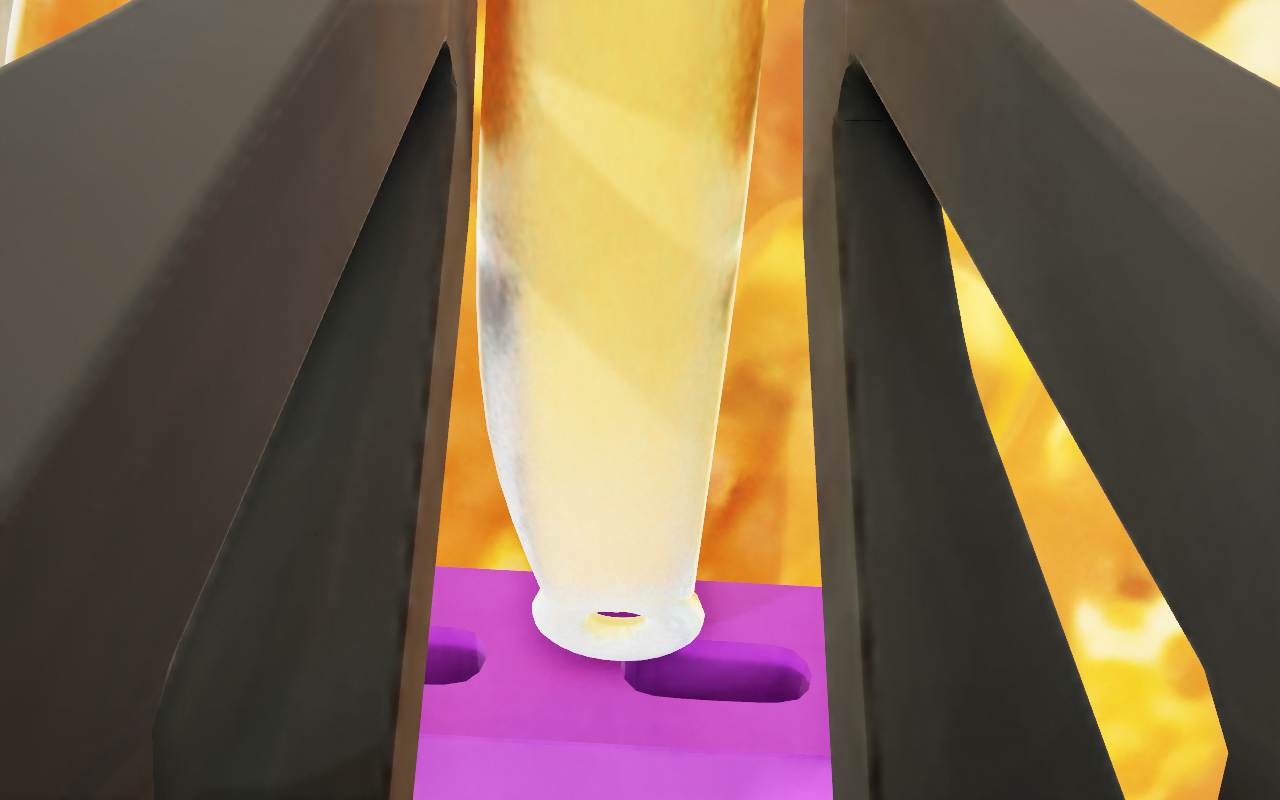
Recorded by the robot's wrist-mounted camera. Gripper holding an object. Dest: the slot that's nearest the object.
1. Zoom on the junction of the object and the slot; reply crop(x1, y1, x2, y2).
crop(130, 20, 910, 800)
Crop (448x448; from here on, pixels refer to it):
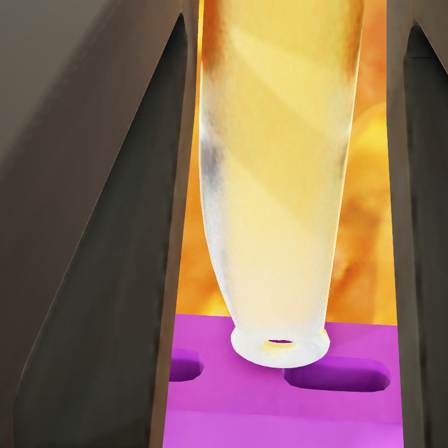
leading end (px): [280, 362]
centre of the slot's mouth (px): [336, 373]
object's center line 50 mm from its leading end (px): [282, 233]
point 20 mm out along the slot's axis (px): [344, 317]
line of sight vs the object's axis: 25.6°
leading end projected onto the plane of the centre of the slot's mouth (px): [279, 370]
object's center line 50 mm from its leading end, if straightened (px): [286, 194]
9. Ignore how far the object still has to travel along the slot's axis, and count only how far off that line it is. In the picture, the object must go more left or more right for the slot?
More right
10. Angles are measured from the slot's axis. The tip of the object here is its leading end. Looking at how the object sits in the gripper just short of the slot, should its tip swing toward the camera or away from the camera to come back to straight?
Its tip should swing 11.5° toward the camera.
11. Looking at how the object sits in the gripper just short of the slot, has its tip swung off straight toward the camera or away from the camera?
Its tip has swung 11.5° away from the camera.
